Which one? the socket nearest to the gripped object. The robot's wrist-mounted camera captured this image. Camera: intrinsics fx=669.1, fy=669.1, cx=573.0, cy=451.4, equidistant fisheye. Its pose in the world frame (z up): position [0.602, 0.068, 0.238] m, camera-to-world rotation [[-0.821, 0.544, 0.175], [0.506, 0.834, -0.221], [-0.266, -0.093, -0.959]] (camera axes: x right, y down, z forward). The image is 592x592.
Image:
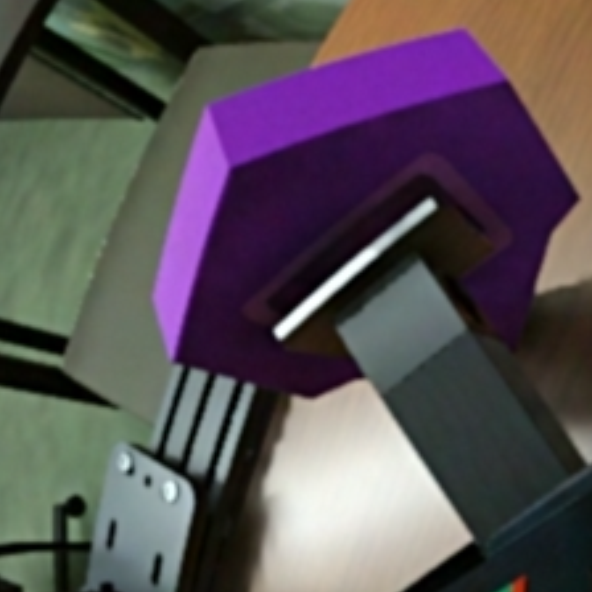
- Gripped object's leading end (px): [385, 277]
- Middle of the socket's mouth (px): [386, 269]
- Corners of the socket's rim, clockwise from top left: [260, 305], [424, 168], [498, 242], [360, 347]
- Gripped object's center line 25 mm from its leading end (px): [437, 355]
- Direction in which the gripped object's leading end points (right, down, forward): [-0.57, -0.82, 0.03]
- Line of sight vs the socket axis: 56°
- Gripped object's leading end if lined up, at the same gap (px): [393, 281]
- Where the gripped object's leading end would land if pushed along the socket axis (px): [378, 264]

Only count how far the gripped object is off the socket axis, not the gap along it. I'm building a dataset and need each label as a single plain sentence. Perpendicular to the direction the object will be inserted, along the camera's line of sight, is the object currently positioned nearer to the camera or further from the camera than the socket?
It is positioned nearer to the camera.

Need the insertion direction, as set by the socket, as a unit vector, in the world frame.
[0.00, -1.00, 0.00]

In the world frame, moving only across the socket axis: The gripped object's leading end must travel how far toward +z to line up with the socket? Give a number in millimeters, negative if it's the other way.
-4.0

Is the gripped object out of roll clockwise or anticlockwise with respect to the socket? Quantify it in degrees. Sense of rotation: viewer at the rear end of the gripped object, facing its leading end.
1° clockwise

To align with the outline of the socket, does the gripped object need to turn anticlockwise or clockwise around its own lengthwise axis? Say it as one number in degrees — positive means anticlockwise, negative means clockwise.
1

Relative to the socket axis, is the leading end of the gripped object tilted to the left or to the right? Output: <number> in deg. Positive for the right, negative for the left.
-5

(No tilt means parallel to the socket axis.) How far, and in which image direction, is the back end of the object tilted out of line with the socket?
5° to the right

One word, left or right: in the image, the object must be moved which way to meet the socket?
right

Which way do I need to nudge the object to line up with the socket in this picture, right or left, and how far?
Right, 1.2 mm

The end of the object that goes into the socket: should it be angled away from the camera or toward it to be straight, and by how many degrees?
Away from the camera, 10°

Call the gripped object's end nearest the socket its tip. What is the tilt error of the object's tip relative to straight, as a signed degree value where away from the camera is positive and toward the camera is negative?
-10°

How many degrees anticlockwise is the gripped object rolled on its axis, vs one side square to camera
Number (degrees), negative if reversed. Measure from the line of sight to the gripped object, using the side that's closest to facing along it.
14
